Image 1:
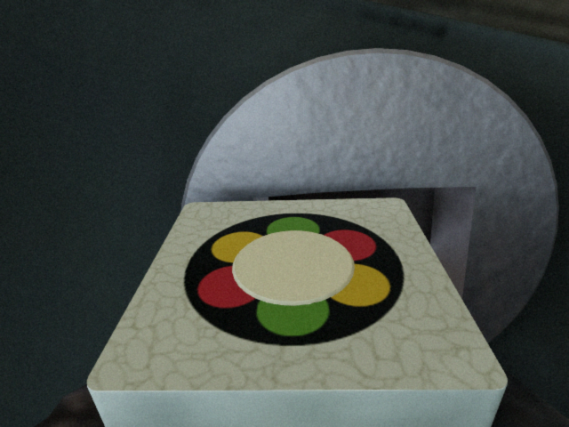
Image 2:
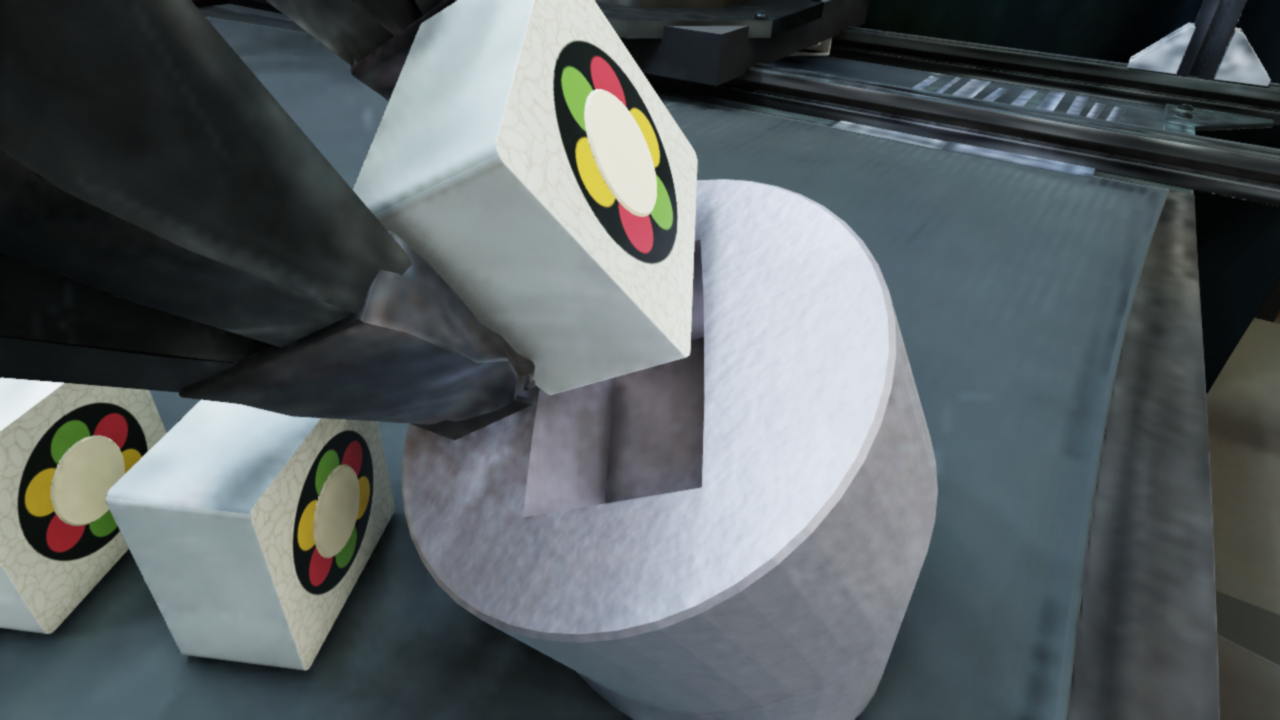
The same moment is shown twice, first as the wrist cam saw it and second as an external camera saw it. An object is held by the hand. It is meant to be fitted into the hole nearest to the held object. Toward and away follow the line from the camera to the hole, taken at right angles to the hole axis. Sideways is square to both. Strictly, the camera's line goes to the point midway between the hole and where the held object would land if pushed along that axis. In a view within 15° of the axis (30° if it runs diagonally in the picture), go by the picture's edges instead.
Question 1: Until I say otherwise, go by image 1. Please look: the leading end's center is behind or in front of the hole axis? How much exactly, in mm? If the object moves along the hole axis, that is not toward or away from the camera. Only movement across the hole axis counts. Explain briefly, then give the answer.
Image 1: leading end at (294, 250), hole at (361, 250)
Image 2: leading end at (629, 270), hole at (618, 367)
Let g be the gap along the axis, d the offset away from image 1's camera, and s the offset to the right in image 1
s ≈ -13.0 mm
In image 1 it looks -3.2 mm out along the axis: 0.49 g + 0.86 d + 0.15 s = -3.2
In image 2 it looks 10.1 mm out along the axis: 0.71 g + 0.35 d - 0.62 s = 10.1
Solving: g = 5.0 mm, d = -4.3 mm
Answer: in front, 4.3 mm
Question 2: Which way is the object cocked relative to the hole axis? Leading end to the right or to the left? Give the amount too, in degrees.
left, 1 degree
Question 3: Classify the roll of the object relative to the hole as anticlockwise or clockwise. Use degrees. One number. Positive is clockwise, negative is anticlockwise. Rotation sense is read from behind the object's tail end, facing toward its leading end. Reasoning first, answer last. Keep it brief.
Across its leading end, its midline runs from (195, 252) to (396, 248)
Matched to the hole, that would run from (195, 255) to (396, 245)
So it's rolled about 3° clockwise
Answer: 3
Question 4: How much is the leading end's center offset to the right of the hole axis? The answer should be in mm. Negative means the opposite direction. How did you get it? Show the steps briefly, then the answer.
Leading end at (294, 250), hole at (361, 250)
Gap along the axis ≈ 4.9 mm
Pushed straight in, it lands at (295, 239)
Its miss has a component of 64.6 px to the left
Scale that way ≈ 4.97 px/mm
Offset = 64.6 / 4.97 = 13.0 mm
Answer: -13.0
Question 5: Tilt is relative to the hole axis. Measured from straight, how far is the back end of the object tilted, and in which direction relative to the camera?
7°, away from the camera
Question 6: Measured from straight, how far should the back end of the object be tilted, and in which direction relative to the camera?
7°, toward the camera
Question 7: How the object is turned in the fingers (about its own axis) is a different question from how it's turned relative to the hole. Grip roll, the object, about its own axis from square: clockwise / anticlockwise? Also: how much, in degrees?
clockwise, 1 degree
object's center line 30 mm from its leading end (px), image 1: (295, 393)
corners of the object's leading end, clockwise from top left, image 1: (186, 202), (402, 197), (390, 292), (203, 295)
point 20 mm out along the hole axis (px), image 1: (379, 312)
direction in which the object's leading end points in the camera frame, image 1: [0.02, -0.48, 0.88]
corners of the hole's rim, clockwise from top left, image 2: (556, 282), (703, 238), (705, 486), (519, 517)
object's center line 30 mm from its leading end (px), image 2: (494, 120)
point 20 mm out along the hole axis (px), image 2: (546, 276)
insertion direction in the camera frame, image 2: [0.42, 0.56, 0.72]
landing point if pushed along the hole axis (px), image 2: (643, 291)
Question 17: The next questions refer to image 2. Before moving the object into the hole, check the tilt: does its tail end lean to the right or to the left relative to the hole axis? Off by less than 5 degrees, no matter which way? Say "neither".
left
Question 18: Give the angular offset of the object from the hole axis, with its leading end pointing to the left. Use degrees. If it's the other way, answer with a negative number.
-6
